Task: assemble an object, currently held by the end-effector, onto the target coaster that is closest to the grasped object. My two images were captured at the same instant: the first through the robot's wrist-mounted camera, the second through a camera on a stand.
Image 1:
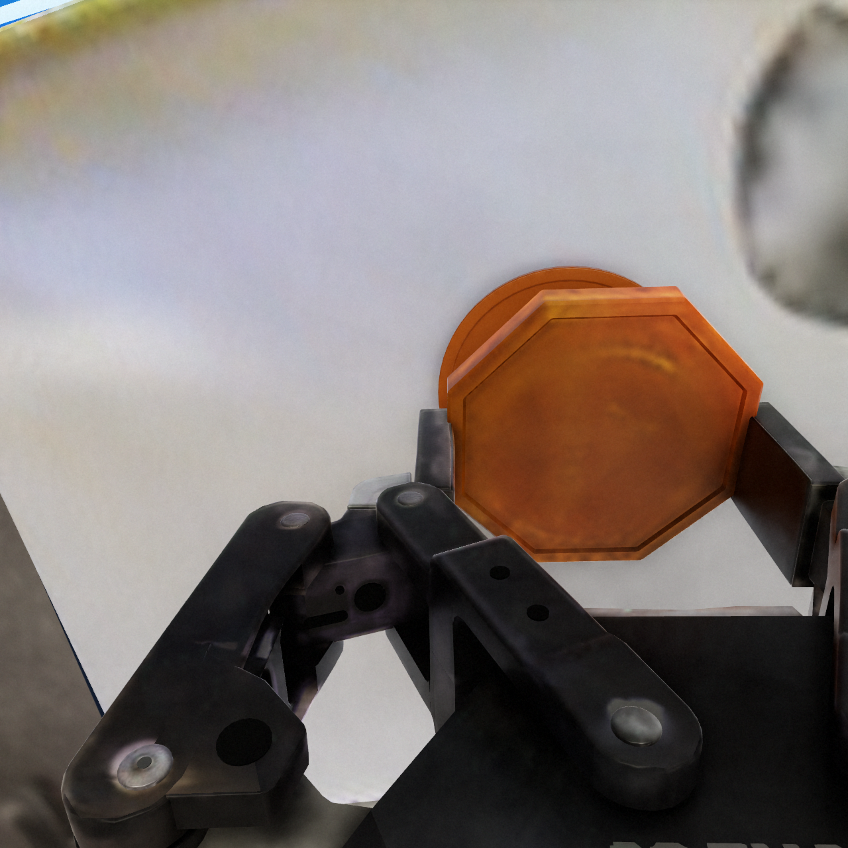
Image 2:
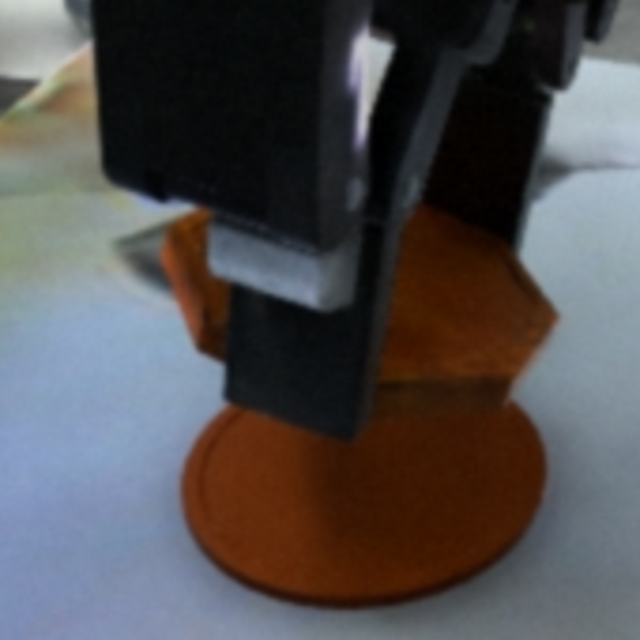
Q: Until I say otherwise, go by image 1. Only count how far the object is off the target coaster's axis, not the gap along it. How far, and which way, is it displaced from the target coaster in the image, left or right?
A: 5.2 mm right
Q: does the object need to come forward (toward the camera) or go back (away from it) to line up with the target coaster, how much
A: back, 3.1 mm
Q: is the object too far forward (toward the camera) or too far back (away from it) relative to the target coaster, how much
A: too far forward, 3.1 mm
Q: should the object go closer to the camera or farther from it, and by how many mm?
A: farther from the camera, 3.1 mm
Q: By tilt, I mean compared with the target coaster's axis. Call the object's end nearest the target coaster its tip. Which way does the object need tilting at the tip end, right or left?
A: Right
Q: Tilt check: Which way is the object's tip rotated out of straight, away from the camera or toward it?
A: The tip is rotated 12° toward the camera.
